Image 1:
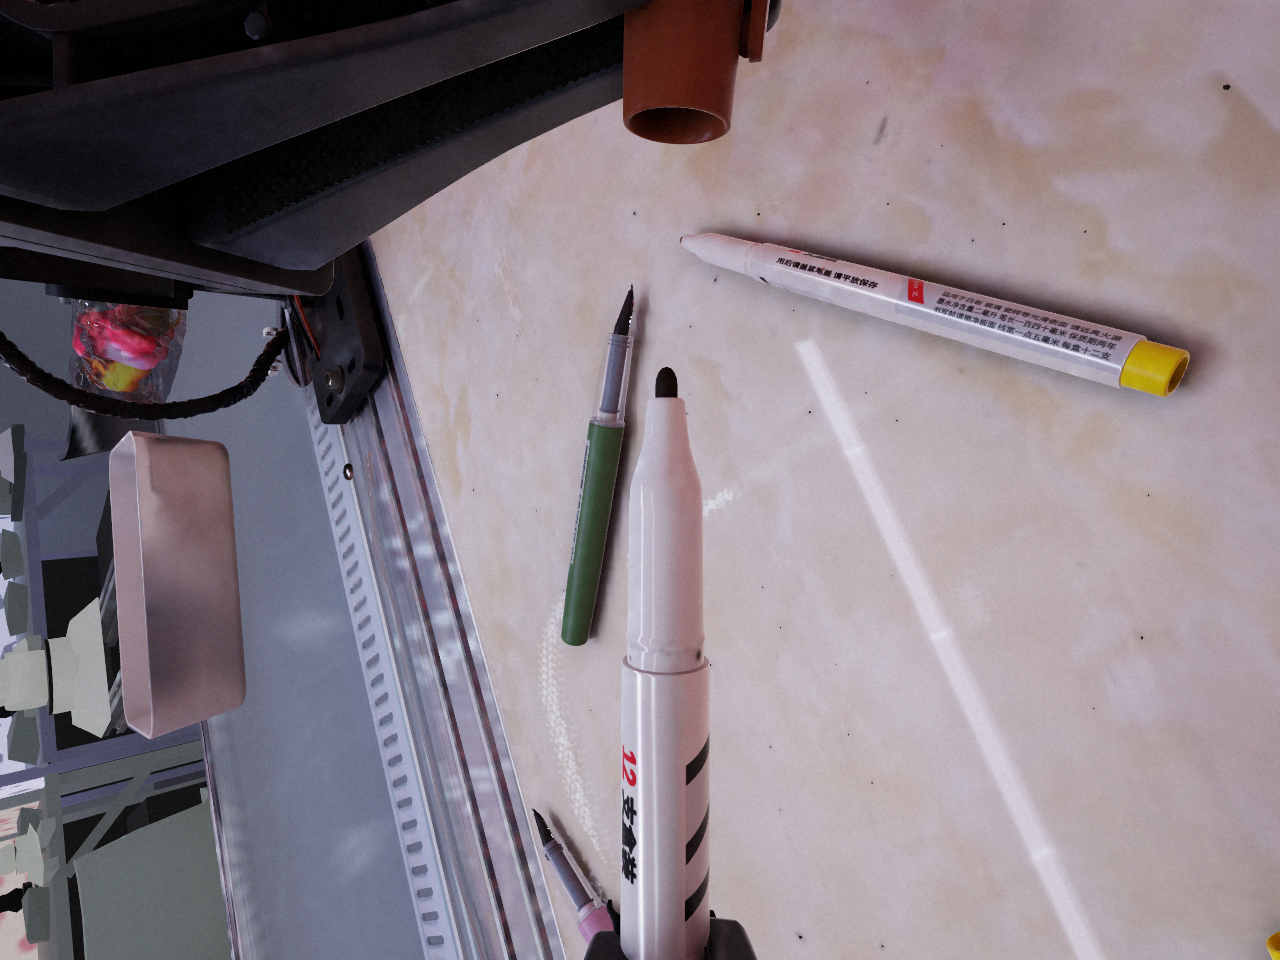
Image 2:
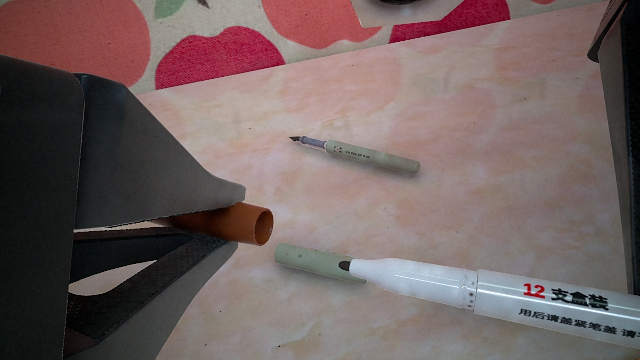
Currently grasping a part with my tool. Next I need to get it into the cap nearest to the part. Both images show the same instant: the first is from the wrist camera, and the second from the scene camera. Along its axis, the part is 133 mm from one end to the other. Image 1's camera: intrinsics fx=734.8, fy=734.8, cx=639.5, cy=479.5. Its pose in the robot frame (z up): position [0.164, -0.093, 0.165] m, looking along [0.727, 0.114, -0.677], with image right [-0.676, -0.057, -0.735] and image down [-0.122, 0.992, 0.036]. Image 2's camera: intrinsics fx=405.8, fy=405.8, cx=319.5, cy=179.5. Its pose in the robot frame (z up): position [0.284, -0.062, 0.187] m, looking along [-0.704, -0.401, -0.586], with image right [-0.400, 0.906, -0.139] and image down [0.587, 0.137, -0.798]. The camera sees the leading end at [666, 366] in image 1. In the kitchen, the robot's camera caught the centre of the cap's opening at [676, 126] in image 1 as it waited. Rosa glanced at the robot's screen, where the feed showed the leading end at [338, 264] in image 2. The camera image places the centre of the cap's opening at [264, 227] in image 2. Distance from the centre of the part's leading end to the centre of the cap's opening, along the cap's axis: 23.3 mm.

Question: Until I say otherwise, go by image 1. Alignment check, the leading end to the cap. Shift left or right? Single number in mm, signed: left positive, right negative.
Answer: 0

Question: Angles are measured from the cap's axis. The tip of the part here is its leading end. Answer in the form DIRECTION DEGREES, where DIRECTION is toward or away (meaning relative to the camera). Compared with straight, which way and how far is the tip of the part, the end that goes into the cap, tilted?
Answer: away 2

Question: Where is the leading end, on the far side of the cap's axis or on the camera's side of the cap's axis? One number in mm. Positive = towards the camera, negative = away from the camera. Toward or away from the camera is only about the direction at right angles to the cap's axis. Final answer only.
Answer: -5

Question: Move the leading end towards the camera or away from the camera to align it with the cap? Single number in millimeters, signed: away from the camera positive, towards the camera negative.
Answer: -5

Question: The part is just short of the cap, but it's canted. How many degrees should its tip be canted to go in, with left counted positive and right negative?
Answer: -3°
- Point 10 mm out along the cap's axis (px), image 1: [670, 230]
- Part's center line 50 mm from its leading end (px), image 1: [665, 806]
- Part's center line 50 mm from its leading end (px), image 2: [561, 307]
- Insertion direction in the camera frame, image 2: [-0.91, -0.13, 0.40]
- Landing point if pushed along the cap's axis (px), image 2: [261, 246]
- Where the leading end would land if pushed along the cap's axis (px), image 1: [679, 145]
